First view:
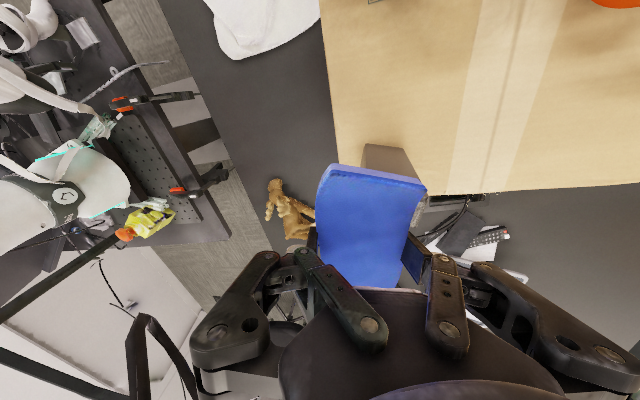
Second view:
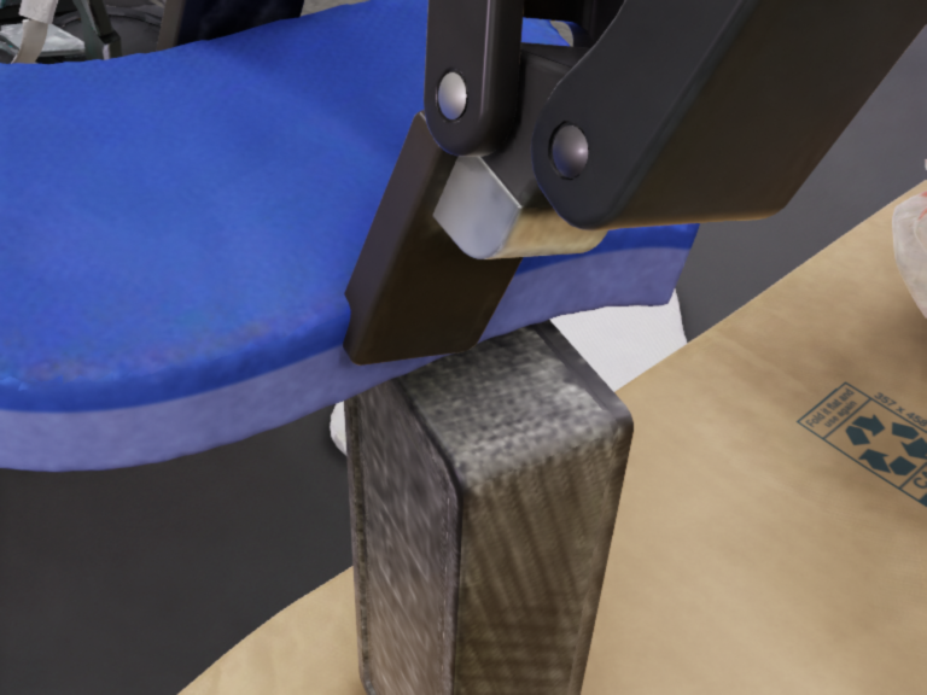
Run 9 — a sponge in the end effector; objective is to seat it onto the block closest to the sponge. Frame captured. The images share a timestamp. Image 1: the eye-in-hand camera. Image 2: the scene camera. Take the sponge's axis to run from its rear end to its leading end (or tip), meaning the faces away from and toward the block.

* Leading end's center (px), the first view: (358, 232)
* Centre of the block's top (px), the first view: (392, 209)
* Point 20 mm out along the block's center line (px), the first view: (395, 224)
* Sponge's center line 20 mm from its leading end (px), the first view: (361, 248)
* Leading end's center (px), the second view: (304, 241)
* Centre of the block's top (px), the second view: (477, 347)
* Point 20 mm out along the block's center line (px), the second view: (483, 249)
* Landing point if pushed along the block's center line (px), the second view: (308, 298)
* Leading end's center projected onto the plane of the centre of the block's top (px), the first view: (358, 223)
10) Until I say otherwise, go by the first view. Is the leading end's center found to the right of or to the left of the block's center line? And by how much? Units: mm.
Left, 28.5 mm
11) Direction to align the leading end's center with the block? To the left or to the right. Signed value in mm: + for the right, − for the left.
28.5
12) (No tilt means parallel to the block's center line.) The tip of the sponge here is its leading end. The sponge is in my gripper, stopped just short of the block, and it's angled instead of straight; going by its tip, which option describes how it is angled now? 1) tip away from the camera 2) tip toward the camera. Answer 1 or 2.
1
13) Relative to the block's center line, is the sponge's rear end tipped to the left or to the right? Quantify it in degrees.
Right, 9 degrees
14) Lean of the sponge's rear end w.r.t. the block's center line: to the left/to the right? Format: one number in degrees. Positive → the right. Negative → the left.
9
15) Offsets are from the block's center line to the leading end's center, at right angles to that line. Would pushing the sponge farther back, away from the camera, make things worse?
Yes
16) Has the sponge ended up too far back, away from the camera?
Yes
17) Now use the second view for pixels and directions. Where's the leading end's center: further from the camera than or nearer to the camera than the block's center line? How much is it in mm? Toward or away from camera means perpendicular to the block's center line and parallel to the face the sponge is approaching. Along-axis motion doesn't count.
Further, 13.4 mm
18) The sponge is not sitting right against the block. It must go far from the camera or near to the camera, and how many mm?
Near to the camera, by 13.4 mm.
